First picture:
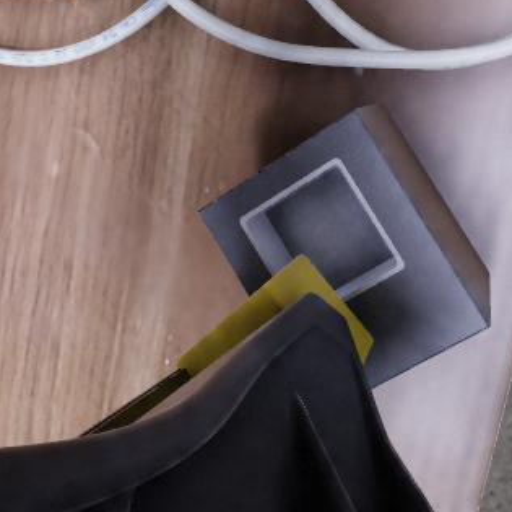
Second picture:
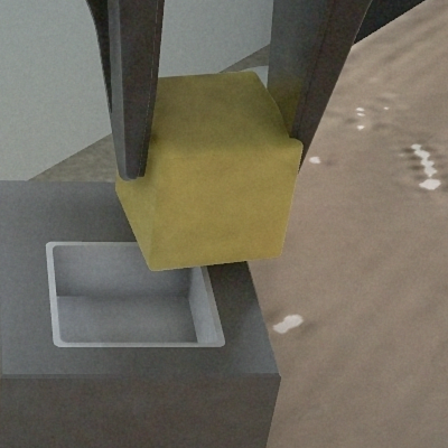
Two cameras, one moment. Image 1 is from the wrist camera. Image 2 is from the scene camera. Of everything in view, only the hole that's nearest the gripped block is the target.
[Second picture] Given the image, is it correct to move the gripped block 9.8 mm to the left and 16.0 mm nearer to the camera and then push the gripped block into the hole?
Not yet. Roll the gripped block 9° clockwise, as seen from its tail end. Then make that move, and guide it straight in.
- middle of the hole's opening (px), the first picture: (319,242)
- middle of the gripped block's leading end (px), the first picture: (299,328)
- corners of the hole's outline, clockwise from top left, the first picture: (244,221), (336,163), (399,264), (303,319)
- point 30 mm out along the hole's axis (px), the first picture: (275,287)
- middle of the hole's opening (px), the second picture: (131,291)
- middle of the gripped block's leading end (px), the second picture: (195,224)
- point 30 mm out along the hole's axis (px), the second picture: (148,148)
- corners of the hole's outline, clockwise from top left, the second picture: (52,245), (195,246), (218,342), (60,342)
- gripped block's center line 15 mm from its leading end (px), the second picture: (205,157)
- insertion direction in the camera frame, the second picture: [-0.08, 0.80, 0.60]
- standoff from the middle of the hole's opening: 5.0 mm
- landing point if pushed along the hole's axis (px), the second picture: (192,245)
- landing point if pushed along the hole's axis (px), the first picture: (306,319)
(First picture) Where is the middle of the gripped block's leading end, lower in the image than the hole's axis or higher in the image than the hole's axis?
lower
